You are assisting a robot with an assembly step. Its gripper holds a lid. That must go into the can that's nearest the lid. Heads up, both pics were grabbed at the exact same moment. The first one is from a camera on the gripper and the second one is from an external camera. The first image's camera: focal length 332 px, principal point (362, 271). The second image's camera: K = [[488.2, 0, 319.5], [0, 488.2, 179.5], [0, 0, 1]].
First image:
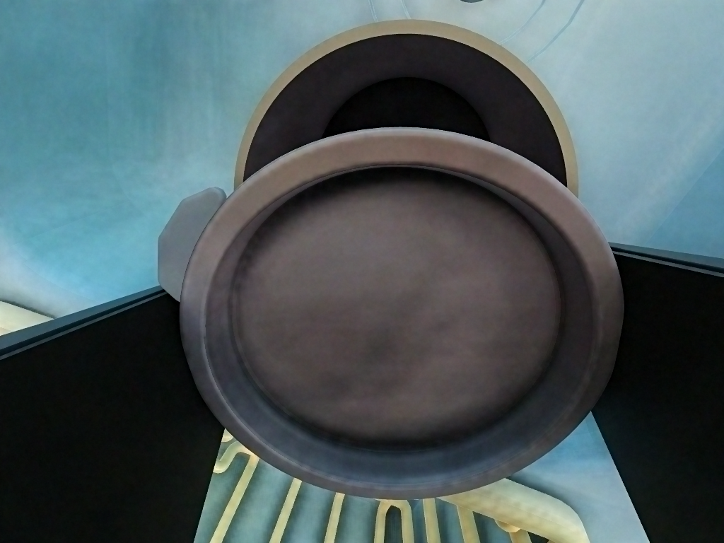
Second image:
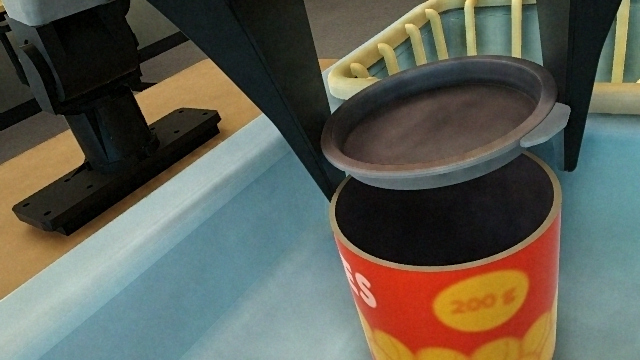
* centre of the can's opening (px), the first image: (393, 224)
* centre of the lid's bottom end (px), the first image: (391, 331)
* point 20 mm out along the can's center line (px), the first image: (385, 269)
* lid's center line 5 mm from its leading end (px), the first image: (392, 348)
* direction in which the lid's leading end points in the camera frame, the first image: [0.05, -0.39, 0.92]
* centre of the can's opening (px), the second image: (437, 193)
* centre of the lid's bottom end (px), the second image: (435, 130)
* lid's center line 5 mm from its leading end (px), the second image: (432, 116)
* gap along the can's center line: 11 mm
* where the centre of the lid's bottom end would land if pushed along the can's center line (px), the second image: (439, 163)
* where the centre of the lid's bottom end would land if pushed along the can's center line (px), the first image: (394, 299)
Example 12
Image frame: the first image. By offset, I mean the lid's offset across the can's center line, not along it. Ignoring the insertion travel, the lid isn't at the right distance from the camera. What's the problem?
It's too far from the camera.
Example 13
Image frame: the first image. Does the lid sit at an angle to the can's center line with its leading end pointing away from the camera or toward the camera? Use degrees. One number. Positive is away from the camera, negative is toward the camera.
+3
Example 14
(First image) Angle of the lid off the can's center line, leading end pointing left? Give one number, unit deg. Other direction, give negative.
+5
